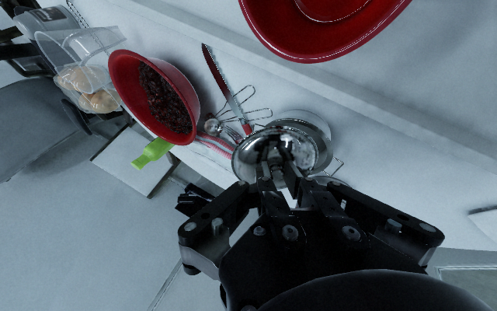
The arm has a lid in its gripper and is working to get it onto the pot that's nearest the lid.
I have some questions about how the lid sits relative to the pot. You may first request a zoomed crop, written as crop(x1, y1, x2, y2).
crop(170, 20, 390, 240)
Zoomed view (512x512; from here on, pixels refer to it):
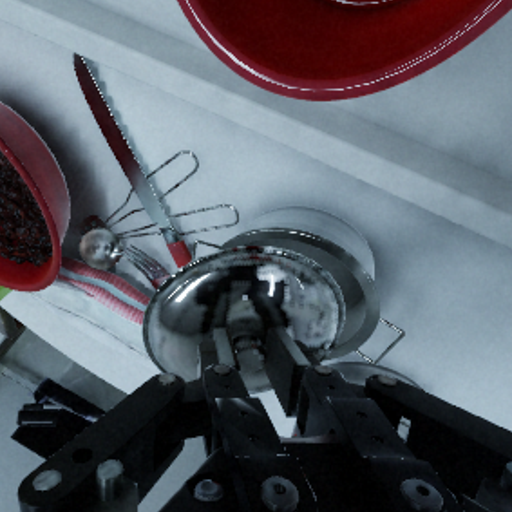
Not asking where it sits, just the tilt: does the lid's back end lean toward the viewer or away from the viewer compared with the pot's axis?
toward
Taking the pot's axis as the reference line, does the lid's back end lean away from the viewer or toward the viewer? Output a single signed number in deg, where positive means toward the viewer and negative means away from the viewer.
11
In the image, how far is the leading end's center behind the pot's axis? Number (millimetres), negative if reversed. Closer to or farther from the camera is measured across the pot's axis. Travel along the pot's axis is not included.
-18
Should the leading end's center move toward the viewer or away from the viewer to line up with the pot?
away
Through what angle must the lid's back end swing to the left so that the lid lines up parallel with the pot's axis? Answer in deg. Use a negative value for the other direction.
25
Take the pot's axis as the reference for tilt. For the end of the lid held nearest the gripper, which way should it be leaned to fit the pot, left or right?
left
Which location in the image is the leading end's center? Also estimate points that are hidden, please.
(241, 331)
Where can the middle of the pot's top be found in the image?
(283, 304)
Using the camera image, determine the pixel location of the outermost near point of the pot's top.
(316, 237)
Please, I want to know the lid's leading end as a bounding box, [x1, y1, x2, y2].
[142, 244, 343, 392]
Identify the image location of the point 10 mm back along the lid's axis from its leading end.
(244, 346)
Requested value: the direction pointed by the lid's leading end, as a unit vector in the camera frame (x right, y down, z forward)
[-0.01, -0.65, 0.76]
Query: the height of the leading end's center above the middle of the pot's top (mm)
46
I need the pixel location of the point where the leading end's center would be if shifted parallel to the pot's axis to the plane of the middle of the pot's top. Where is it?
(269, 273)
